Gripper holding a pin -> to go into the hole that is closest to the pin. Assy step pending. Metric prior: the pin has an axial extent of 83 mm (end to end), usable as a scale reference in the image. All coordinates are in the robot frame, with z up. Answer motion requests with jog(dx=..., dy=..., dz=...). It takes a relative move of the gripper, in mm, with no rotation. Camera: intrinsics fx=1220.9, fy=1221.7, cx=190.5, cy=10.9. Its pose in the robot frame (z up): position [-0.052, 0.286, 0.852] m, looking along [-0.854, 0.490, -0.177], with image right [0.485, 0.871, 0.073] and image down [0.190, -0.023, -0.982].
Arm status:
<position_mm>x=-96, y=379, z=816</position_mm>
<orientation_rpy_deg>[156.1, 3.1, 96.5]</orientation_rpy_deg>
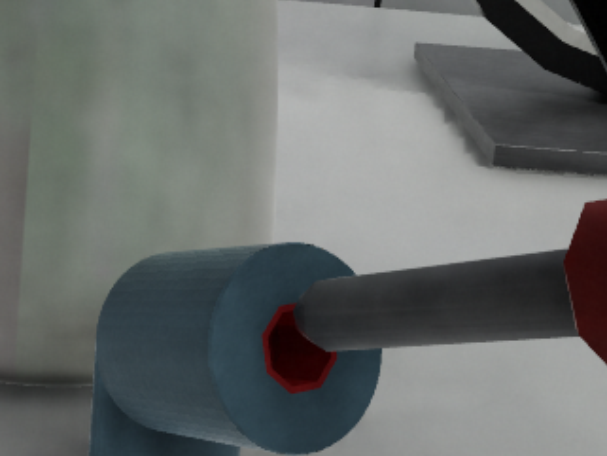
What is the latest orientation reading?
[156.1, 3.1, 96.5]
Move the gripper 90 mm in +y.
jog(dx=0, dy=90, dz=0)
